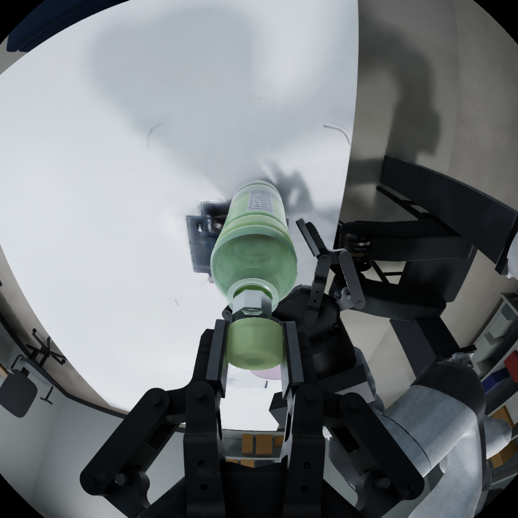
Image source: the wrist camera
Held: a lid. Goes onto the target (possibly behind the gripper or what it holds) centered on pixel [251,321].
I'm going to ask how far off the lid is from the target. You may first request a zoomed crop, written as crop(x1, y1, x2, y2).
crop(200, 270, 300, 370)
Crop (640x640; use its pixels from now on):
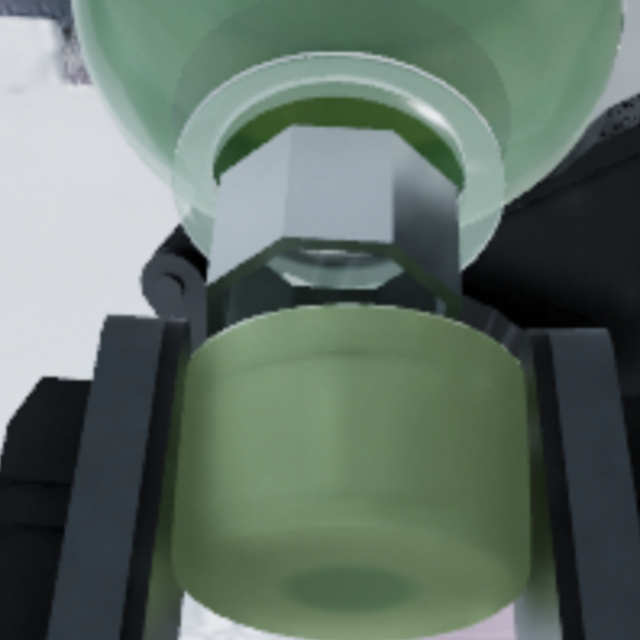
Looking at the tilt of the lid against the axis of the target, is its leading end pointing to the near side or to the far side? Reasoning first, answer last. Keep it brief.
If it were straight, the lid would be seen about 50° from end-on
It's seen about 61° from end-on
Its tail end leans 61 - 50 = 11° to the far side, so its leading end points to the near side
Answer: near side
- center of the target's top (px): (332, 329)
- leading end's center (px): (355, 394)
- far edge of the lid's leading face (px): (350, 468)
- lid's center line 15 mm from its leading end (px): (351, 556)
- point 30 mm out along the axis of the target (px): (318, 617)
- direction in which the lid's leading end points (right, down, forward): [0.01, -0.69, 0.73]
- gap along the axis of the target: 7.4 mm
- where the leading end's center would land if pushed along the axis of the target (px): (357, 330)
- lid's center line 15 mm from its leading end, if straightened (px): (350, 538)
